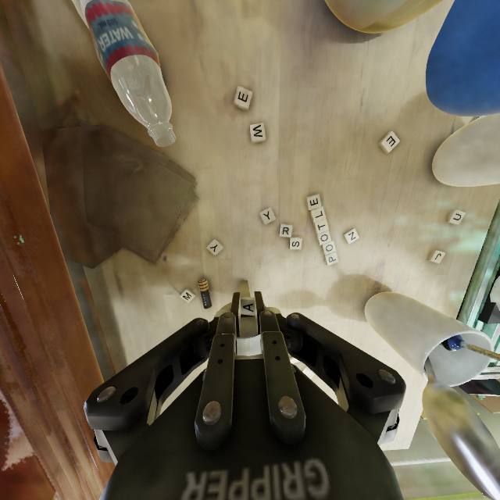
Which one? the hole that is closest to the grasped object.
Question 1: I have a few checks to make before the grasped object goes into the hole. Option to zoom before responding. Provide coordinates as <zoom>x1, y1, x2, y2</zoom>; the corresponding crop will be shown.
<zoom>200, 260, 300, 360</zoom>
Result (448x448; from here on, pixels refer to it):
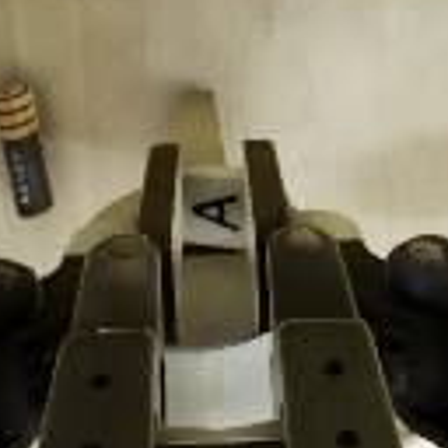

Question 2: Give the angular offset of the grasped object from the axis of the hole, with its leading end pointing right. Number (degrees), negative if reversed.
0

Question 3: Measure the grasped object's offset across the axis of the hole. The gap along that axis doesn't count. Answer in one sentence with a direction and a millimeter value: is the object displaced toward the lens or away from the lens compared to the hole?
It is displaced 3.1 mm toward the lens.

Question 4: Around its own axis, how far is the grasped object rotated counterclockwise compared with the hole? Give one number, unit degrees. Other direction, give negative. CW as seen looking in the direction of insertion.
-13

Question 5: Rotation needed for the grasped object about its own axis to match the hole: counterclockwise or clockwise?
Counterclockwise

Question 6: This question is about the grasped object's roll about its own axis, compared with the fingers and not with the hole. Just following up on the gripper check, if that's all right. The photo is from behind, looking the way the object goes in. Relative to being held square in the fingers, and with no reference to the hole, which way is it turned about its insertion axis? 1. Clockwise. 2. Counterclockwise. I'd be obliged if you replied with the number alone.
1

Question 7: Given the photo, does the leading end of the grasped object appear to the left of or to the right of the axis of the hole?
Right

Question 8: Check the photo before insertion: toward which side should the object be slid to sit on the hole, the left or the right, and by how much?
The left, 5.4 mm

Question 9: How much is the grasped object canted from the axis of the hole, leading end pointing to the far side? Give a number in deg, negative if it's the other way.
+2

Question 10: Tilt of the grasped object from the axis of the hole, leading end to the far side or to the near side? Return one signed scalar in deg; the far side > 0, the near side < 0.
+2

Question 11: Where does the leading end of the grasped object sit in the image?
(216, 241)

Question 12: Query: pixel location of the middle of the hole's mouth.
(194, 247)

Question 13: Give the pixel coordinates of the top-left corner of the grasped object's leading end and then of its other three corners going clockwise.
(180, 230), (257, 238), (255, 252), (175, 243)

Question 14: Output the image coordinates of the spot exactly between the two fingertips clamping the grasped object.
(212, 179)

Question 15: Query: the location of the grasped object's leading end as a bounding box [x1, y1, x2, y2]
[175, 230, 257, 252]

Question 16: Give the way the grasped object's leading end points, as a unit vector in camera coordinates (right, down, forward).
[0.02, 0.96, 0.27]

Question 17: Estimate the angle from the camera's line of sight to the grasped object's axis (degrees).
51°

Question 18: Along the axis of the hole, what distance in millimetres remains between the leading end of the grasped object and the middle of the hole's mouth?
3.5 mm

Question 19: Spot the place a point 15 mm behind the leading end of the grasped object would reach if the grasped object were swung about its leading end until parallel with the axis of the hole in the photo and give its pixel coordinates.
(214, 185)

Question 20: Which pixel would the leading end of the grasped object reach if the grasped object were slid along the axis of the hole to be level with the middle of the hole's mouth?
(217, 254)

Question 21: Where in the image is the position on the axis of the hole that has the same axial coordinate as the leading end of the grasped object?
(193, 234)
